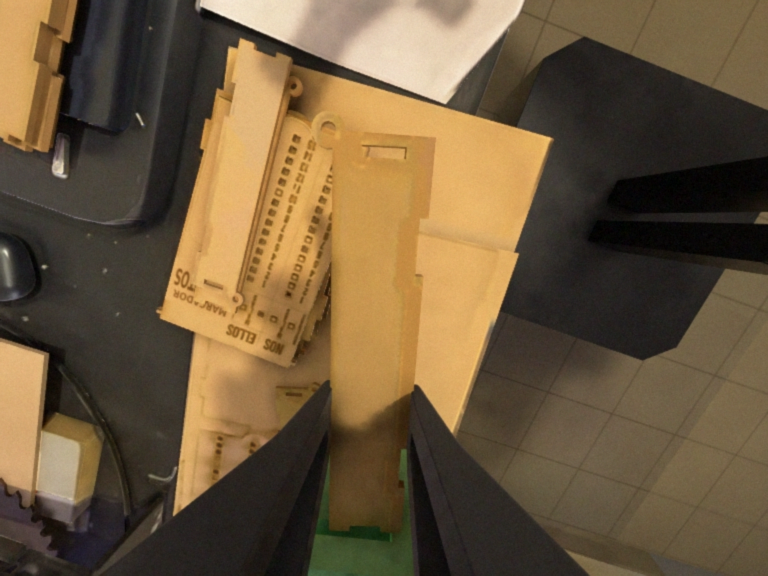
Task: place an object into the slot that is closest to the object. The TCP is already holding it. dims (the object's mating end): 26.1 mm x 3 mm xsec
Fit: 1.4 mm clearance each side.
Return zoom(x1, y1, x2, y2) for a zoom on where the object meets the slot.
zoom(150, 216, 510, 576)
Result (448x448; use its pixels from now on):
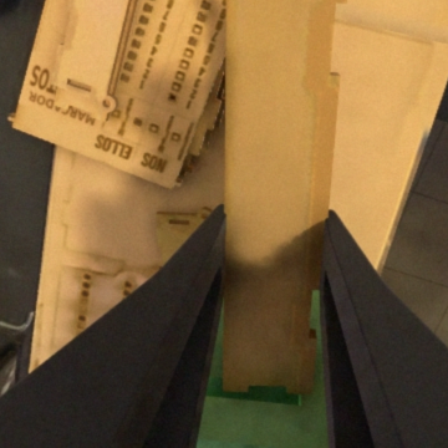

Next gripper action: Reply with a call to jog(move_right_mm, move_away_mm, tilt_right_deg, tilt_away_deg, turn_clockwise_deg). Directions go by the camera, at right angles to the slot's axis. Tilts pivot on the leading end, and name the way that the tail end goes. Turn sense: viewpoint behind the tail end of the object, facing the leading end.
jog(-4.6, 0.3, 0, 1, 3)
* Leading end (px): [267, 387]
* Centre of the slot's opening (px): [251, 390]
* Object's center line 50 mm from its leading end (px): [274, 238]
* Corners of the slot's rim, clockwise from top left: [205, 375], [301, 385], [300, 405], [199, 395]
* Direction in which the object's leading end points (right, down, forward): [-0.05, 0.97, 0.25]
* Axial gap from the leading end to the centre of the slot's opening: 1.5 mm
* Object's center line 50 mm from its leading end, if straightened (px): [275, 236]
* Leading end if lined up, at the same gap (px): [251, 386]
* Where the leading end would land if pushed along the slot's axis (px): [267, 391]
